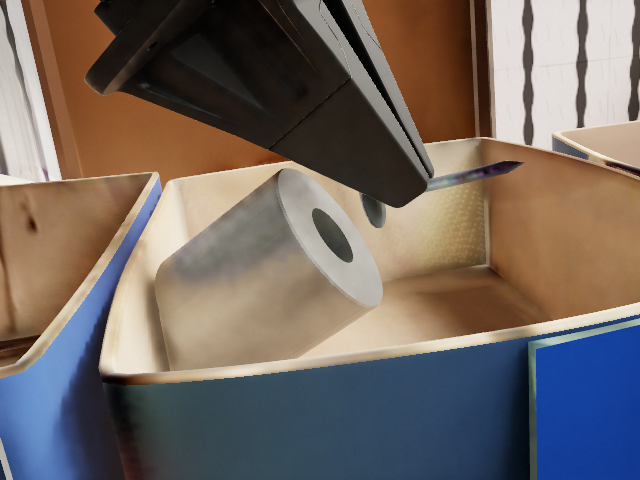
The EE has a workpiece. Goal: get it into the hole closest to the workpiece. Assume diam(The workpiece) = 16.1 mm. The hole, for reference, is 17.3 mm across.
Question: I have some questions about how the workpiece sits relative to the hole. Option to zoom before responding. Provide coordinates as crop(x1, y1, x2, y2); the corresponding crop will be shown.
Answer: crop(240, 20, 590, 370)
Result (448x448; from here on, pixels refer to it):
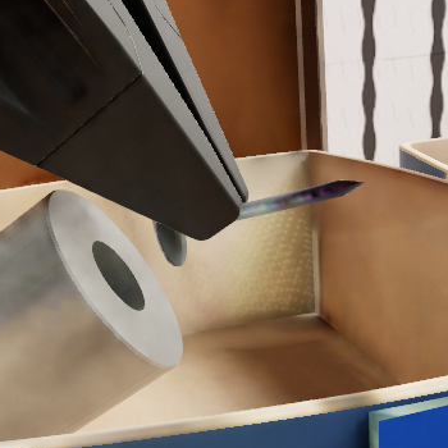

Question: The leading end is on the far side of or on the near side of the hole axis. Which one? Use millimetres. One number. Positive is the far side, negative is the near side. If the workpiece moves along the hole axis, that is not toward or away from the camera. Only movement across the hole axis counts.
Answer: 3

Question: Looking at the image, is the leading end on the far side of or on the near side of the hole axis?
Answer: far side

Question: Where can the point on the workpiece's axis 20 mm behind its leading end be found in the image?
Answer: [257, 206]

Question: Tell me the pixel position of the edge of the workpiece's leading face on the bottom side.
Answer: [174, 267]

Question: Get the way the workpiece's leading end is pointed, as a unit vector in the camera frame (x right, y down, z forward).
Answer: [-0.88, 0.20, 0.42]

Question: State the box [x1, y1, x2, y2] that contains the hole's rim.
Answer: [91, 240, 144, 310]

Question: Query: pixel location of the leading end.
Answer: [163, 229]

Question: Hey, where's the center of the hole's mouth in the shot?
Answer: [118, 275]

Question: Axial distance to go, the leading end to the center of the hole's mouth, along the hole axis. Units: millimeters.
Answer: 13 mm

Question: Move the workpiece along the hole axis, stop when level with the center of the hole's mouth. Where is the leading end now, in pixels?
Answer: [115, 263]

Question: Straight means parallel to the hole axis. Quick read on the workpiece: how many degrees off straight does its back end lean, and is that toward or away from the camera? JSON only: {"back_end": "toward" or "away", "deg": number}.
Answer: {"back_end": "toward", "deg": 7}

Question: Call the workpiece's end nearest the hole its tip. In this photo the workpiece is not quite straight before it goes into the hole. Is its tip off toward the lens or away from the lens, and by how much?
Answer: Away from the lens, 7°

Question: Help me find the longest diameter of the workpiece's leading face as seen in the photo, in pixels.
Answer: 79

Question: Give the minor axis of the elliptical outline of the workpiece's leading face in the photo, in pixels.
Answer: 28

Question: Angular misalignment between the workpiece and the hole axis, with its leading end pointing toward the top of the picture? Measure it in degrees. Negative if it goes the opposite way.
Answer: 21

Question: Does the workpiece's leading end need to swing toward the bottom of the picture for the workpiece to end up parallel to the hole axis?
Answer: yes
